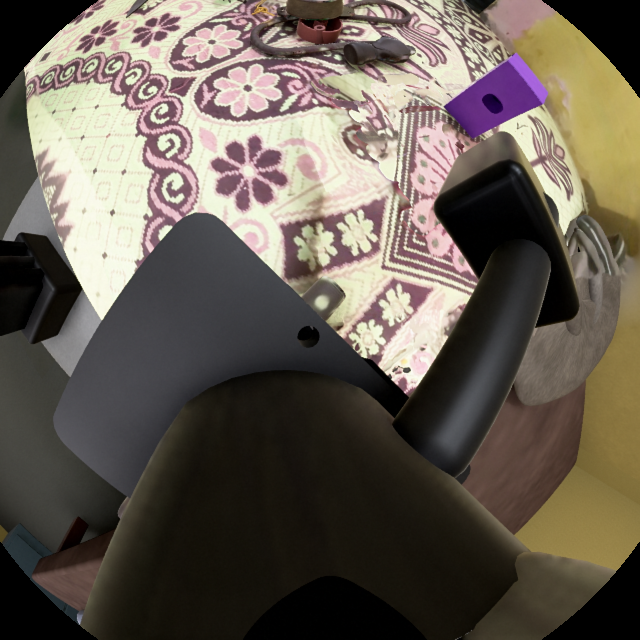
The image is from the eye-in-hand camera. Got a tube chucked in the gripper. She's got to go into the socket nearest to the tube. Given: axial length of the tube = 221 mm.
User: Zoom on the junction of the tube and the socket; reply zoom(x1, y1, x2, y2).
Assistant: zoom(220, 30, 560, 370)
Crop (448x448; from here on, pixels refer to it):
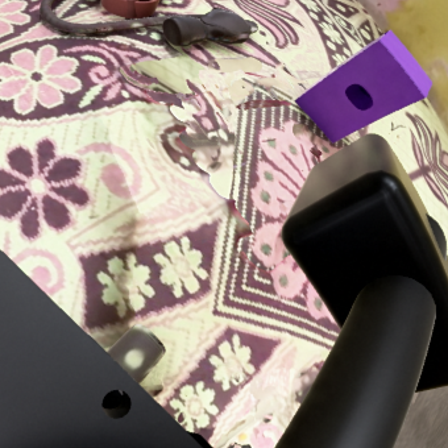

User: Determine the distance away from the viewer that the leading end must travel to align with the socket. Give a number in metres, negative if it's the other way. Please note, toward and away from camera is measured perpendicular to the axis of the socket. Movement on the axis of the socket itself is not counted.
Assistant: -0.0140

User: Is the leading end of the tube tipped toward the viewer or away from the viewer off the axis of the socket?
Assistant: Away

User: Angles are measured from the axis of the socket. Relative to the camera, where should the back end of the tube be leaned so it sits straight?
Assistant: Away from the camera

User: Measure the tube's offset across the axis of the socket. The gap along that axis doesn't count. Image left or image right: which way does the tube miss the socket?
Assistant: Image left
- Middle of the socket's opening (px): (359, 97)
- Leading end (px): (151, 337)
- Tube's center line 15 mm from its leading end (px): (128, 361)
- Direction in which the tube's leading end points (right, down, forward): [0.66, -0.73, 0.16]
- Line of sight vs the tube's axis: 73°
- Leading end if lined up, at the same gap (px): (163, 340)
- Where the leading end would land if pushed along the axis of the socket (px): (344, 104)
